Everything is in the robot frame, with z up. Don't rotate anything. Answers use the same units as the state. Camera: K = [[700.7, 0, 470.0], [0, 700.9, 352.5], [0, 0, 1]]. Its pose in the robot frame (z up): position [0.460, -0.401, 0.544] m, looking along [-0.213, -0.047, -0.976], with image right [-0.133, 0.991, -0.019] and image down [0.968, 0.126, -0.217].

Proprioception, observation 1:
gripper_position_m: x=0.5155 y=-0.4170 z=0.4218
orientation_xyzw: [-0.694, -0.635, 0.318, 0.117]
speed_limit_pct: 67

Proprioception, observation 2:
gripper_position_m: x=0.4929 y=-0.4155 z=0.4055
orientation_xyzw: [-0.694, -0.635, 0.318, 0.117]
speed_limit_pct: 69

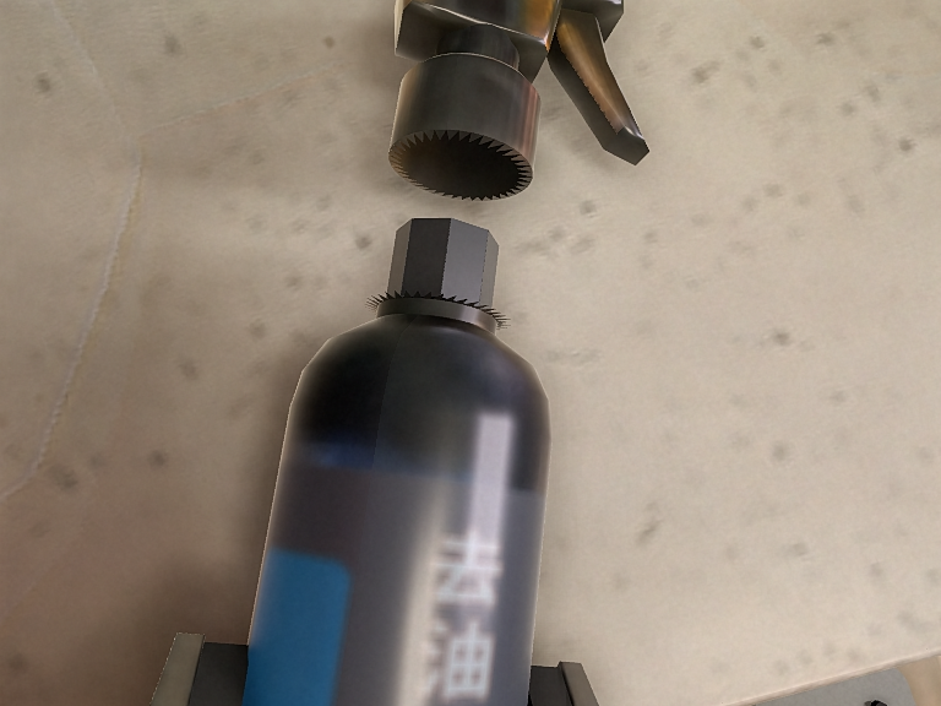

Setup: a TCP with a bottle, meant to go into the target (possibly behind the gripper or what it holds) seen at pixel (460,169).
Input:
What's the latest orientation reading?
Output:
[-0.694, -0.635, 0.318, 0.117]
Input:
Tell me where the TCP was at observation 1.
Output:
x=0.5155 y=-0.4170 z=0.4218
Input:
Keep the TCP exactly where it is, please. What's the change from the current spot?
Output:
x=0.0000 y=0.0000 z=0.0000
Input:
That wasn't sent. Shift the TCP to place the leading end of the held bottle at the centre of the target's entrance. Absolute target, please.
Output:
x=0.4784 y=-0.4149 z=0.4069
